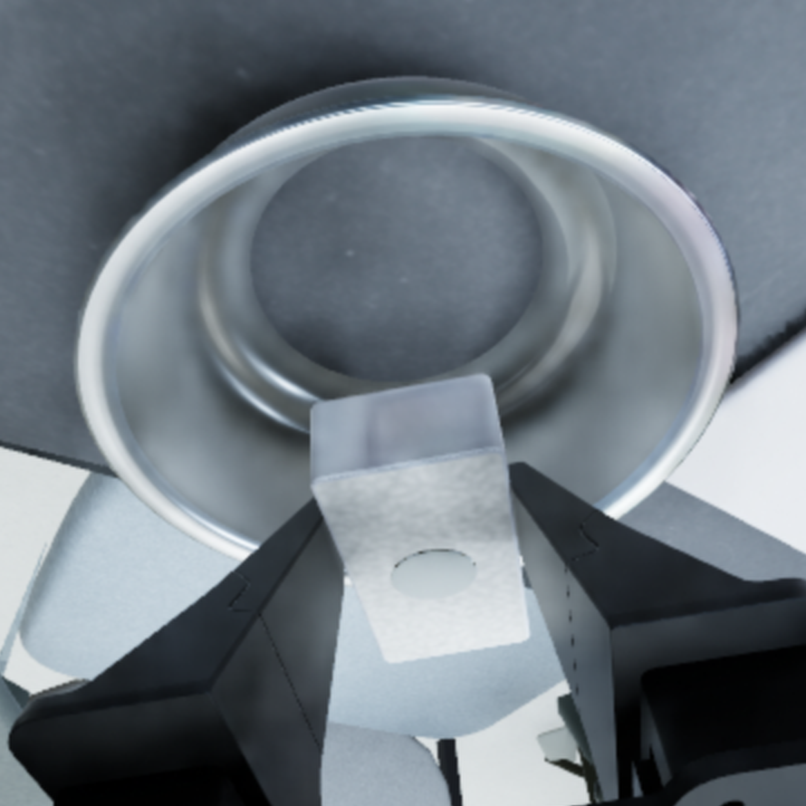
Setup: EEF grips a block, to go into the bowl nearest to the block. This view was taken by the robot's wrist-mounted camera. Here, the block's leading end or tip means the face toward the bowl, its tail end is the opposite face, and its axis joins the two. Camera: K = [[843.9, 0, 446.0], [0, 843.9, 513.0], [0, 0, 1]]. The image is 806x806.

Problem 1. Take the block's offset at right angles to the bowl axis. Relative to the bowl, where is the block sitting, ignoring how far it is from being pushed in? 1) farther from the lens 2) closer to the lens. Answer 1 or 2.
1
